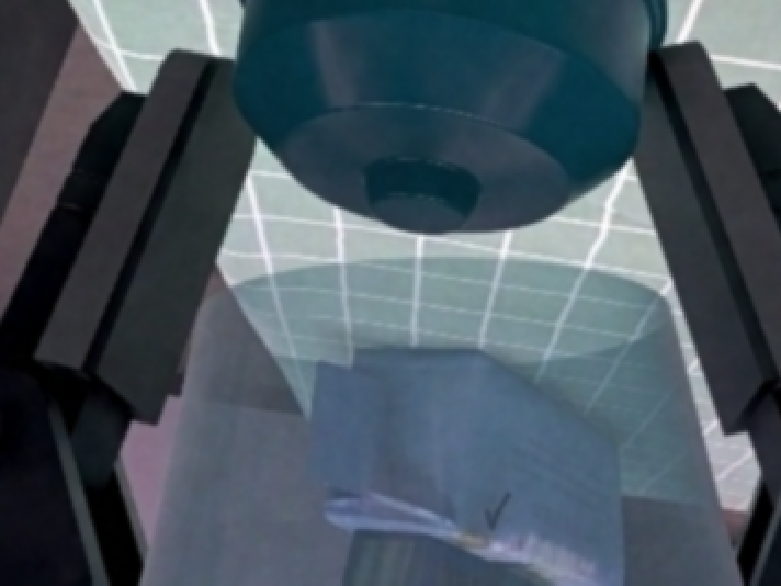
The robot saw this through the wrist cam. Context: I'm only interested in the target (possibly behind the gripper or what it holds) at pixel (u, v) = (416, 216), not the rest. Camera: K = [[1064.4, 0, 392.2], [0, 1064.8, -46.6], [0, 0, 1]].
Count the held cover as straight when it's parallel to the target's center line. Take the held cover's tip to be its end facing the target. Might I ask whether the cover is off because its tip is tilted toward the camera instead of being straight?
Yes

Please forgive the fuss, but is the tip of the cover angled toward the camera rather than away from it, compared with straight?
Yes

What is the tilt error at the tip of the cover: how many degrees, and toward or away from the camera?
4° toward the camera

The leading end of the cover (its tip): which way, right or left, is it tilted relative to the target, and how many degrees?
Left, 9°

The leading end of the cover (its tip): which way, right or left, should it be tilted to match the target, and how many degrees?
Right, 9°

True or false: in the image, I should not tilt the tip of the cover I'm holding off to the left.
True

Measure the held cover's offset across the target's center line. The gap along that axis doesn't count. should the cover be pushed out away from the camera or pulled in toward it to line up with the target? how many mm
pulled in toward the camera, 9.3 mm

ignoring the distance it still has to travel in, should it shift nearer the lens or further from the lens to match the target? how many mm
nearer the lens, 9.3 mm

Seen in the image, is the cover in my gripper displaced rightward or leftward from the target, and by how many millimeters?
Rightward, 3.2 mm
